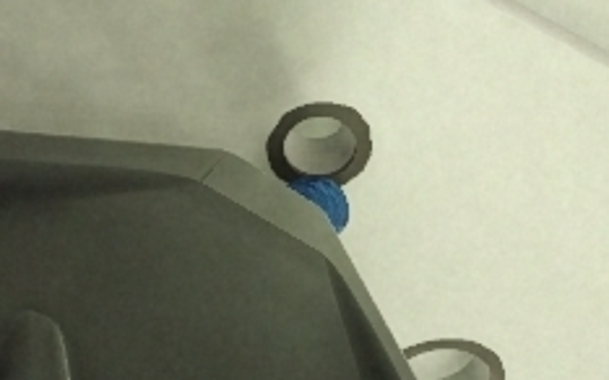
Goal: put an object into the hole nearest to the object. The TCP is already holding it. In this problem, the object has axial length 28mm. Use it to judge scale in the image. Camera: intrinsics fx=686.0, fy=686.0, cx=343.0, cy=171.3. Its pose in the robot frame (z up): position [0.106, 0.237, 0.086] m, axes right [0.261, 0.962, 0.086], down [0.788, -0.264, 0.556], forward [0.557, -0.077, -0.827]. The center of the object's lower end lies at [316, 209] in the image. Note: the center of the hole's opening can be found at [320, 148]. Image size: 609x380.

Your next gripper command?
Swing the object's rear end 20° right and 26° to the far side, pivoting on its leading end. Shift the object 1.2 mm right and 5.6 mm to the near side. Then push it straight in.
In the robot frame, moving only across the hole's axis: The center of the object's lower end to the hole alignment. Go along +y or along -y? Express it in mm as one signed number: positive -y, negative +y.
-2.3
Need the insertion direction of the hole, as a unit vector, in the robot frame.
[0.00, 0.00, -1.00]
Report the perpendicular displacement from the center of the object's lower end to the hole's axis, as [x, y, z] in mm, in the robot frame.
[-5.3, 2.3, 0.0]
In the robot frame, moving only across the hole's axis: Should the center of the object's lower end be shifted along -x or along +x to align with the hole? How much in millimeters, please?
5.3 mm -x
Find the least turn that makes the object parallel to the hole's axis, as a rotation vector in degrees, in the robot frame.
[-15, 29, 0]
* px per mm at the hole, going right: 8.3
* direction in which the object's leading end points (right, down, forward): [0.29, -0.16, 0.94]
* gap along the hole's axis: 4.5 mm
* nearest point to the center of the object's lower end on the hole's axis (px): [322, 169]
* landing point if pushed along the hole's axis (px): [314, 187]
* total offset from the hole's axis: 5.7 mm
